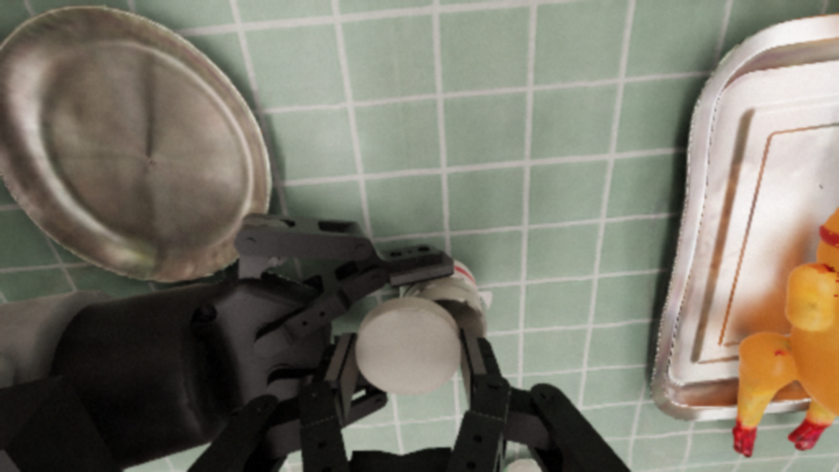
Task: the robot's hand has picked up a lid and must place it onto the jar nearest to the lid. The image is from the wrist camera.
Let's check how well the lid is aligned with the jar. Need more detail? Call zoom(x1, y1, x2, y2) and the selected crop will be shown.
zoom(260, 182, 550, 472)
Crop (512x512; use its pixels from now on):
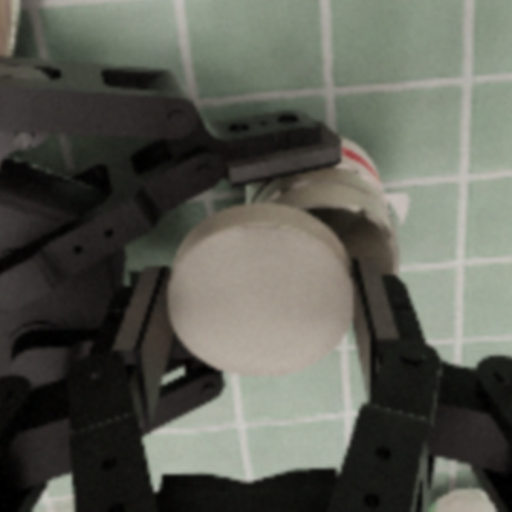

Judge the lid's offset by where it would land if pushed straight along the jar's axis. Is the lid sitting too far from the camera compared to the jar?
Yes

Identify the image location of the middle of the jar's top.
(323, 267)

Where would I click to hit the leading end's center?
(261, 279)

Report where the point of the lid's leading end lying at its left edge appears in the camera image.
(172, 284)

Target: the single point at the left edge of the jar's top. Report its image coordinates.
(246, 272)

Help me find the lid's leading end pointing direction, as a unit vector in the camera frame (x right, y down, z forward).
[-0.01, -0.36, 0.93]

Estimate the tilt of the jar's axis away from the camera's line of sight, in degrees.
39

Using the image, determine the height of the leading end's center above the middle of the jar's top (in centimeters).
0.18

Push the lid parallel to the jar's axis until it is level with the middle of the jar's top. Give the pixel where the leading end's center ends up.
(261, 275)
